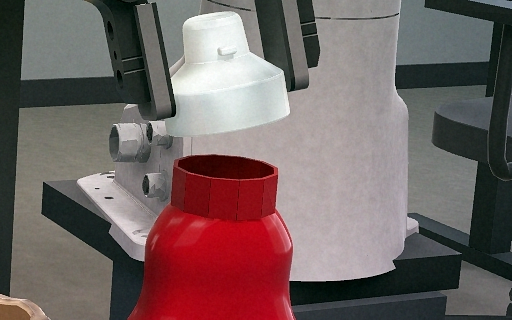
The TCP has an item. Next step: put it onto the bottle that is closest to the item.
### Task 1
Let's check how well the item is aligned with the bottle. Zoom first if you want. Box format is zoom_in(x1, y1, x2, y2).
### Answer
zoom_in(80, 0, 370, 290)
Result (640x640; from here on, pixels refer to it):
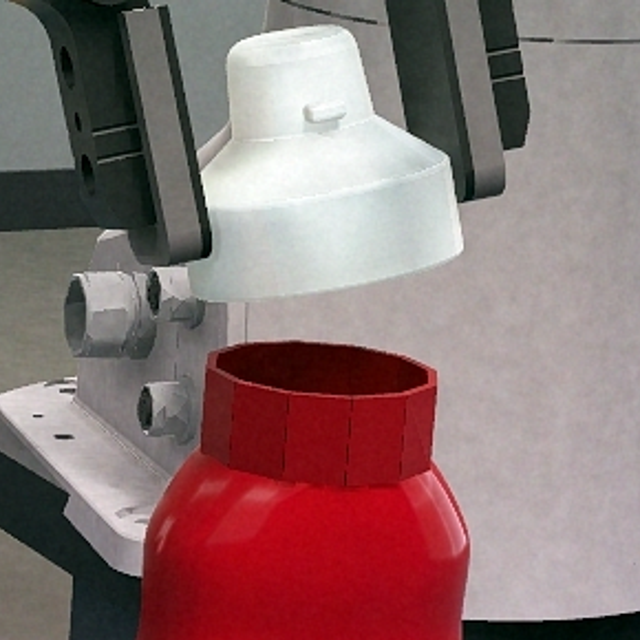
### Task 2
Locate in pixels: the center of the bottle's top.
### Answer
(321, 368)
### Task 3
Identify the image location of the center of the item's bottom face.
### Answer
(327, 272)
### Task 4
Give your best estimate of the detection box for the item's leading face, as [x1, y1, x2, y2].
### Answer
[192, 242, 463, 303]
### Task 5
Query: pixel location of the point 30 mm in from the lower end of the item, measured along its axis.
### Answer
(295, 75)
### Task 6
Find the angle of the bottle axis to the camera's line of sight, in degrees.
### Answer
76.6°
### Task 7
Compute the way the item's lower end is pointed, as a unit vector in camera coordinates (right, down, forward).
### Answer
[0.16, 0.97, 0.17]
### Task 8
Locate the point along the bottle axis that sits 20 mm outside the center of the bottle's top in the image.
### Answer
(332, 238)
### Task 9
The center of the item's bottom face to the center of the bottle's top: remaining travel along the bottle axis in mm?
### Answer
14 mm
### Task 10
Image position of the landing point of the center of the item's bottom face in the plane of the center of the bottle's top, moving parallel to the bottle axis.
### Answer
(320, 363)
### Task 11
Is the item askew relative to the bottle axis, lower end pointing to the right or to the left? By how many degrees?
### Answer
right, 13.8°
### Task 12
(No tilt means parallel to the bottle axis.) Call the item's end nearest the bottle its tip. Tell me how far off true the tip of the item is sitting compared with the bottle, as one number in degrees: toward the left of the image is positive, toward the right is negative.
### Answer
-13.8°
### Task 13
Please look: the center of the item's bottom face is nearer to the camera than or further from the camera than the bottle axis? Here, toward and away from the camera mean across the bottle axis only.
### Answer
further
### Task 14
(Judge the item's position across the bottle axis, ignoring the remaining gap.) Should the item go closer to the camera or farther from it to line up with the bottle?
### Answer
Closer
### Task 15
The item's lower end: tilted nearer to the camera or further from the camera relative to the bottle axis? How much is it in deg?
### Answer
nearer, 3.0°
